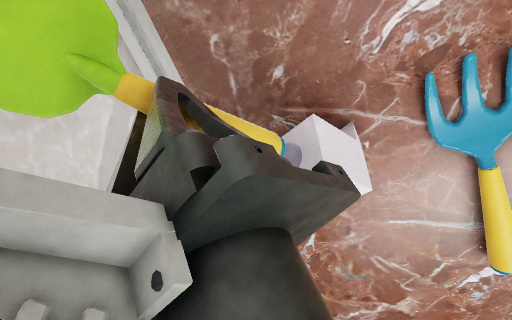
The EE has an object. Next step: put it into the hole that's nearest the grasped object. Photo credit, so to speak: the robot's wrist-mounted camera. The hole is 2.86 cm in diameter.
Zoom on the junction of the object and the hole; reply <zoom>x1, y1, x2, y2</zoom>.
<zoom>140, 70, 320, 250</zoom>
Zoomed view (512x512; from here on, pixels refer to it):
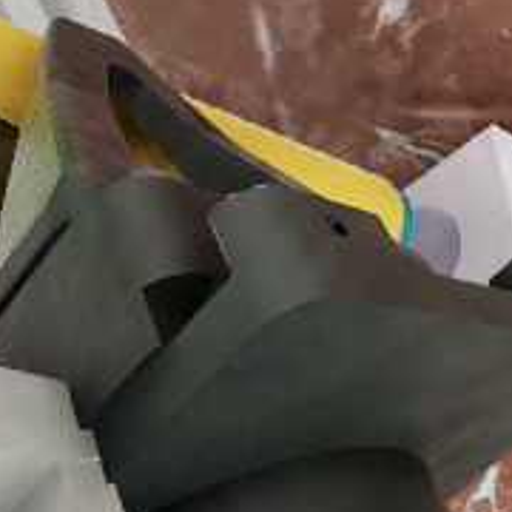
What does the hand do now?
Move the object 3.7 mm to the near side. Then slide it straight in.
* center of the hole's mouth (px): [416, 260]
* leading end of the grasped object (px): [376, 240]
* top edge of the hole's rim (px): [441, 206]
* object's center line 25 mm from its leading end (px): [295, 202]
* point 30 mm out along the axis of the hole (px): [321, 218]
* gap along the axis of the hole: 10.8 mm
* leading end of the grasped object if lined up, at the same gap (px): [384, 246]
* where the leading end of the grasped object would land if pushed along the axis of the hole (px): [408, 254]
